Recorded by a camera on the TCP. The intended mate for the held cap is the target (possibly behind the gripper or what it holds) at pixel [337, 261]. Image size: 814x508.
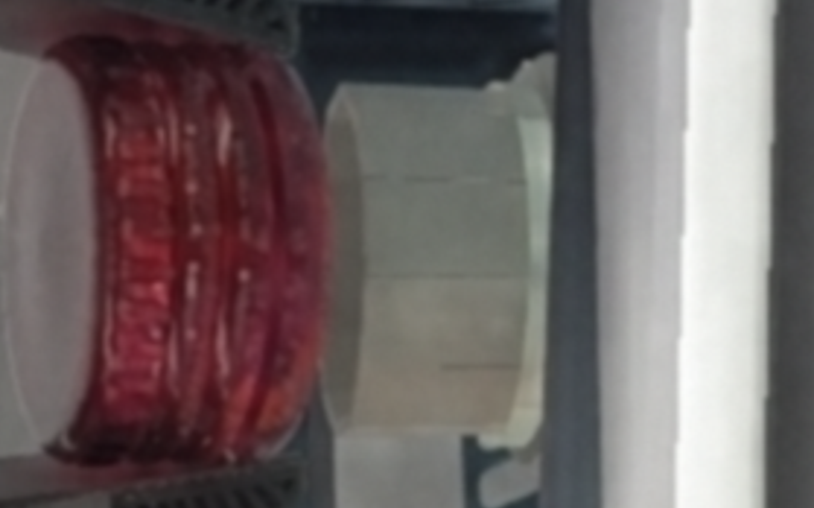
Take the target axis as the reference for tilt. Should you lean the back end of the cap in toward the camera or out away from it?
away
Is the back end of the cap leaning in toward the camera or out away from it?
toward
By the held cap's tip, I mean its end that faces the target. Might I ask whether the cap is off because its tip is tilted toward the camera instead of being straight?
No
